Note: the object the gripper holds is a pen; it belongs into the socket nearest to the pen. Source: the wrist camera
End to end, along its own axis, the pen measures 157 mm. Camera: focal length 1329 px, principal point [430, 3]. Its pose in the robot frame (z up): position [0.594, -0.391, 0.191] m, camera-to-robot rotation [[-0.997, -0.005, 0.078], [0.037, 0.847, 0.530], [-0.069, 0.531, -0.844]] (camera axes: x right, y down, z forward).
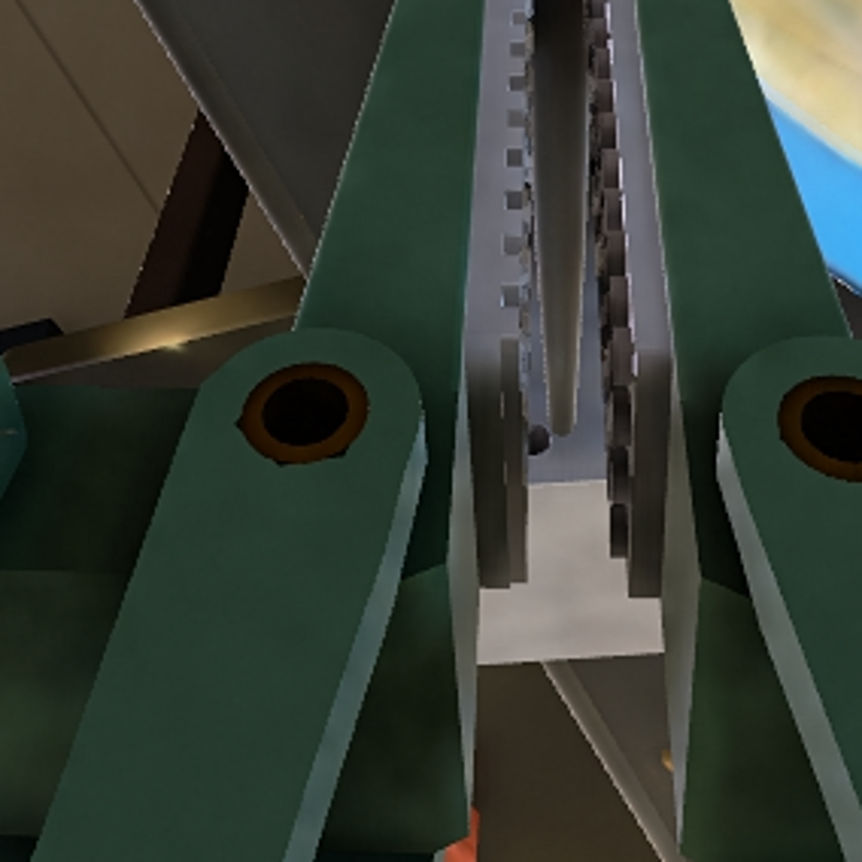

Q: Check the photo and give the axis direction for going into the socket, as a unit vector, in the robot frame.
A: [0.00, 1.00, 0.00]

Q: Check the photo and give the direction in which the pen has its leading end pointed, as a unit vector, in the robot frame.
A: [-0.02, 0.98, -0.18]

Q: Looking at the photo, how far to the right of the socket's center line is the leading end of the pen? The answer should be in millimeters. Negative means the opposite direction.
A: 4

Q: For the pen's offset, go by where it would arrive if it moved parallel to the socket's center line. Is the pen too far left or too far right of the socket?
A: right

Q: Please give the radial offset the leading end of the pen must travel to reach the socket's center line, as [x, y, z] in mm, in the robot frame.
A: [4.4, 0.0, -2.3]

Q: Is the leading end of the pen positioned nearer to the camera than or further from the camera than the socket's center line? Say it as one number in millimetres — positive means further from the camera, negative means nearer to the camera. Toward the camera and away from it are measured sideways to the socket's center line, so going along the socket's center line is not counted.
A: -2

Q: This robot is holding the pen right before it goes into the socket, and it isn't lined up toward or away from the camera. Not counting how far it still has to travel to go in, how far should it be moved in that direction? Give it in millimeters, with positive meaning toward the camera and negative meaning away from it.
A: -2 mm

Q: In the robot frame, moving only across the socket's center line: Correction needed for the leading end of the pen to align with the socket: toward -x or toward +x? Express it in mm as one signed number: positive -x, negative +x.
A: -4

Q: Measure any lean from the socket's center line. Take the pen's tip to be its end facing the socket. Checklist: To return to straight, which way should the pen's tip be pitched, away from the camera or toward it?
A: The tip should be pitched 10° toward the camera.

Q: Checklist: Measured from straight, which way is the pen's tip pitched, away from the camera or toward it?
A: The tip is pitched 10° away from the camera.
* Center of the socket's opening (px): [531, 439]
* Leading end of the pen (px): [561, 427]
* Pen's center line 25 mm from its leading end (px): [561, 330]
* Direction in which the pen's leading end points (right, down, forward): [0.07, 0.74, 0.67]
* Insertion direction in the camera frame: [0.04, 0.85, 0.53]
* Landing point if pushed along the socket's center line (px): [561, 452]
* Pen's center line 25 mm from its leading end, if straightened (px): [564, 304]
